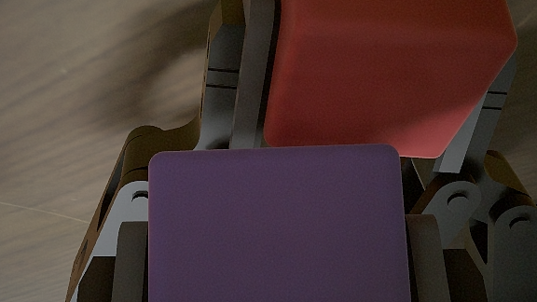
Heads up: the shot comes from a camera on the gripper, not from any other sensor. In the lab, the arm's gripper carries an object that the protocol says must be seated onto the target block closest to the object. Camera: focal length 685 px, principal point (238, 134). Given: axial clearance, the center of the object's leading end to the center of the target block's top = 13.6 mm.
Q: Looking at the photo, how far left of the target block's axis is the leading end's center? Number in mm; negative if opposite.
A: 21.7
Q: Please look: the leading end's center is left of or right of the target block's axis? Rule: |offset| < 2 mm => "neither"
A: Left
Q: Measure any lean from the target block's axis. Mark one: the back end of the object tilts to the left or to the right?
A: left
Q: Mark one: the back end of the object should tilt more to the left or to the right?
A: right
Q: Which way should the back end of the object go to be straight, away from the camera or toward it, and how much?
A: Toward the camera, 22 degrees.
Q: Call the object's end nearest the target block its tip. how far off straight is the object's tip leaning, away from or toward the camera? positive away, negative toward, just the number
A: -22°
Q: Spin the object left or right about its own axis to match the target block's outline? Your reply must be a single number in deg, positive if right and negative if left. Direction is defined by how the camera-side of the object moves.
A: 10
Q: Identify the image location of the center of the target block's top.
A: (380, 103)
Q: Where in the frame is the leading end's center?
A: (273, 165)
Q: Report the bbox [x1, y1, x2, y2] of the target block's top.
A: [266, 27, 522, 162]
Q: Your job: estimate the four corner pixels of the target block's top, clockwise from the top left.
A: (300, 27), (522, 45), (441, 162), (266, 151)
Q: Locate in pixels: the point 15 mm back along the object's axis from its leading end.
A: (276, 244)
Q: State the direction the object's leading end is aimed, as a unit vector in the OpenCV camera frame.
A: [-0.03, -0.98, 0.21]
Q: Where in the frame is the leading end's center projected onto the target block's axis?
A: (388, 161)
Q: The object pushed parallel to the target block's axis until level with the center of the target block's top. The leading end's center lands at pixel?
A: (272, 108)
